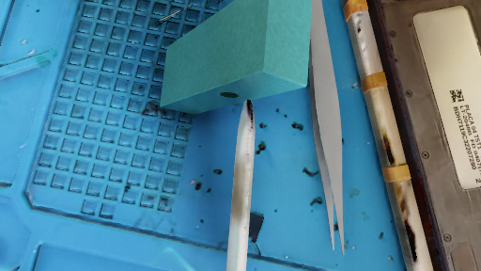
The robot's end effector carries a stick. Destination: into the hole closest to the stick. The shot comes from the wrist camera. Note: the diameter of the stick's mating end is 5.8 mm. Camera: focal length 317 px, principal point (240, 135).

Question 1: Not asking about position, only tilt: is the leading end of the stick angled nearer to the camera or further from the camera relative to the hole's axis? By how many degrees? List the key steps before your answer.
If it were straight, the stick would be seen about 75° from end-on
It's seen about 75° from end-on
Its back end leans 75 - 75 = 0°
So: 0 degrees
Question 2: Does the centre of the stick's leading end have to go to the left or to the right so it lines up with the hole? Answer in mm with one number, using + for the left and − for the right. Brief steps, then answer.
Leading end at (248, 100), hole at (229, 95)
Gap along the axis ≈ 2.2 mm
Pushed straight in, it lands at (249, 94)
Its miss has a component of 19.7 px to the right
Scale that way ≈ 2.95 px/mm
Offset = 19.7 / 2.95 = 6.7 mm
So: 6.7
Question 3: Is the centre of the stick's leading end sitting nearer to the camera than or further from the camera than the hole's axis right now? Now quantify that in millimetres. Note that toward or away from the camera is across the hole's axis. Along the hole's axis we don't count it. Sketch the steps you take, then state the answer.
Leading end at (248, 100), hole at (229, 95)
Gap along the axis ≈ 2.2 mm
Pushed straight in, it lands at (249, 94)
Its miss has a component of 2.8 px nearer to the camera
Scale that way ≈ 0.8 px/mm
Offset = 2.8 / 0.8 = 3.5 mm
So: 3.5 mm nearer
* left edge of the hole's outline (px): (219, 94)
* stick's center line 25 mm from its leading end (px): (242, 176)
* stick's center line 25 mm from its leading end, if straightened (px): (242, 176)
